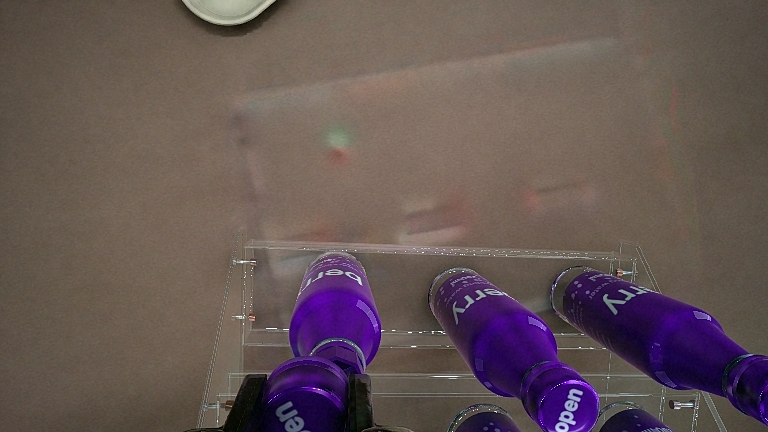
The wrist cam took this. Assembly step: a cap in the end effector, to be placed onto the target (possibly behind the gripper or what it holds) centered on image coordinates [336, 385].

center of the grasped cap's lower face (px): (308,396)
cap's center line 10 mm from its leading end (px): (305,414)
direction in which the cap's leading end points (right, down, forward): [-0.06, -0.17, 0.98]
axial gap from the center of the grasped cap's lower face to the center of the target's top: 31.8 mm
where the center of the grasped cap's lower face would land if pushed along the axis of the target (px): (312,359)
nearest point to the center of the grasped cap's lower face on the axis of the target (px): (336,427)
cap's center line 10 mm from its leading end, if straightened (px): (306,411)

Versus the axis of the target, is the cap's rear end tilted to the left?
yes

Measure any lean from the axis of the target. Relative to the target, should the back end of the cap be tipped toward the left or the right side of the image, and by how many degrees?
Toward the right side, 2 degrees

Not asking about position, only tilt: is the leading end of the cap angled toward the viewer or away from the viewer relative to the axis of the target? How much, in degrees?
toward, 5°

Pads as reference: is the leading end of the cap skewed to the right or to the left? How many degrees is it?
right, 1°

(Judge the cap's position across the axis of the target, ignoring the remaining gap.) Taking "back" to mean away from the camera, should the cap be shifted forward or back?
back

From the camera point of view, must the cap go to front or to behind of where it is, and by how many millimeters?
To behind, 10.7 mm
